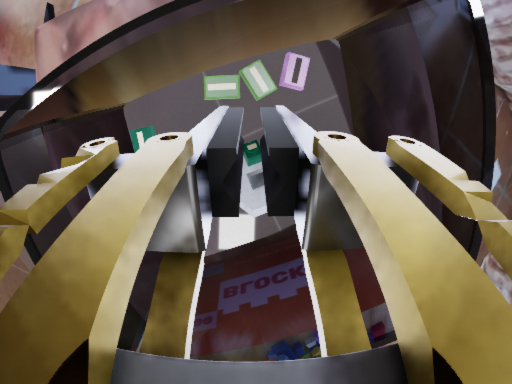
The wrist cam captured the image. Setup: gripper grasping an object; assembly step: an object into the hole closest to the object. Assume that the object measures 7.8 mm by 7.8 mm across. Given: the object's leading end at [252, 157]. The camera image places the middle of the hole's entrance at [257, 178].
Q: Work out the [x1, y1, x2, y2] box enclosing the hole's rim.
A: [246, 167, 269, 189]
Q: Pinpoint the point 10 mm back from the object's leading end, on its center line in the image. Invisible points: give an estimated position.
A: [252, 148]
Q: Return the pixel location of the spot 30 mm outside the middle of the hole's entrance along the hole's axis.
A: [257, 158]
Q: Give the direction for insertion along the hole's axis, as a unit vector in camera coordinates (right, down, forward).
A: [0.02, 0.29, 0.96]
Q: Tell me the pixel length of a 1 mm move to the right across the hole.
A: 1.6
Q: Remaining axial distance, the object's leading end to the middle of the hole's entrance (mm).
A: 28 mm
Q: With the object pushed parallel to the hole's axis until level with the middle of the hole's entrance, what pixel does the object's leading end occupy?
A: [253, 176]
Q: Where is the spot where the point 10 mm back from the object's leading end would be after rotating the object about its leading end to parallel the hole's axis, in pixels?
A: [251, 148]
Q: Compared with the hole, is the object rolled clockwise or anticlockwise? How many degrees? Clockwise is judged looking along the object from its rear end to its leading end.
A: 0°
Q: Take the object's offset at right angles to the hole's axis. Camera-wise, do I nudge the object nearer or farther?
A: nearer
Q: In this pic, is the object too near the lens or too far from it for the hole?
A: Too far
